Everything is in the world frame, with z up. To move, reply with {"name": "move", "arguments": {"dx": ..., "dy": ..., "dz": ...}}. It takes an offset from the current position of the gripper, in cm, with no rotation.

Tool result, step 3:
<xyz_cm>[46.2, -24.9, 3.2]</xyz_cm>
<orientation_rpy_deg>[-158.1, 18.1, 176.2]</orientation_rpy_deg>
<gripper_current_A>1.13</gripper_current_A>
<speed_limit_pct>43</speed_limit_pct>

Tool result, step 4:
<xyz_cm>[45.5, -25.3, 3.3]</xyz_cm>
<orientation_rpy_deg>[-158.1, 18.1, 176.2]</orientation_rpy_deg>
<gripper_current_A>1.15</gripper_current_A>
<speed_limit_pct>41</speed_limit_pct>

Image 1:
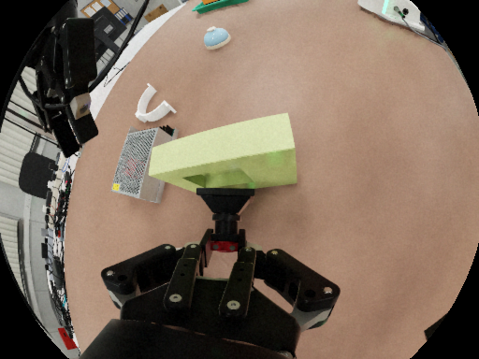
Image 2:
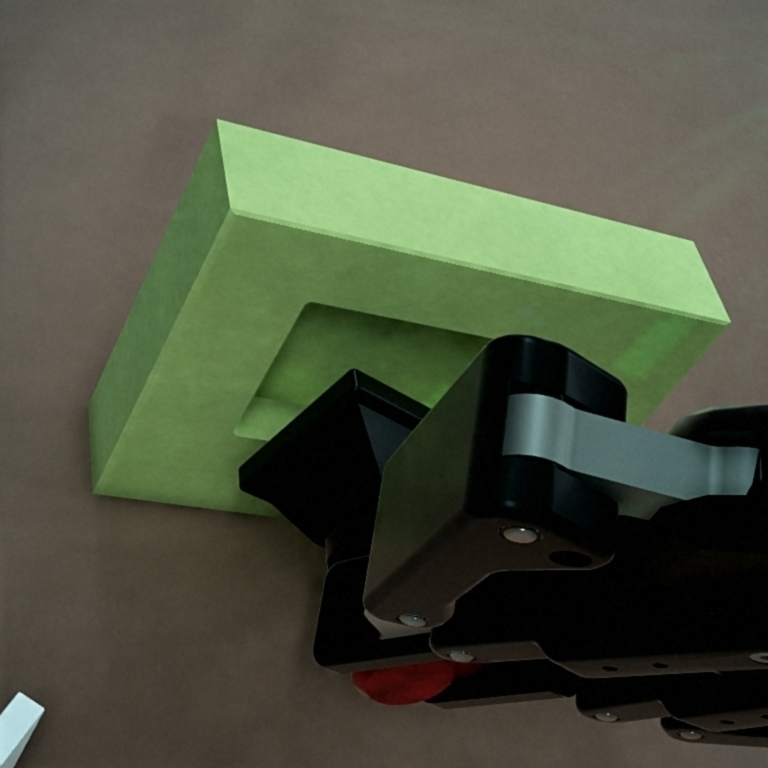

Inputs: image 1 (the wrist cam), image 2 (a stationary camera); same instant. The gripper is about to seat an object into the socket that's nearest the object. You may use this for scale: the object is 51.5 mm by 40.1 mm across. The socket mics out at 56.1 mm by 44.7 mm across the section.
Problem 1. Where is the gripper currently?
[45.5, -25.3, 3.3]

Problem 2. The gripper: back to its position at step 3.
{"name": "move", "arguments": {"dx": 0.7, "dy": 0.4, "dz": -0.1}}

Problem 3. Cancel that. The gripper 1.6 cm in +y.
{"name": "move", "arguments": {"dx": 0.0, "dy": 1.6, "dz": 0.0}}
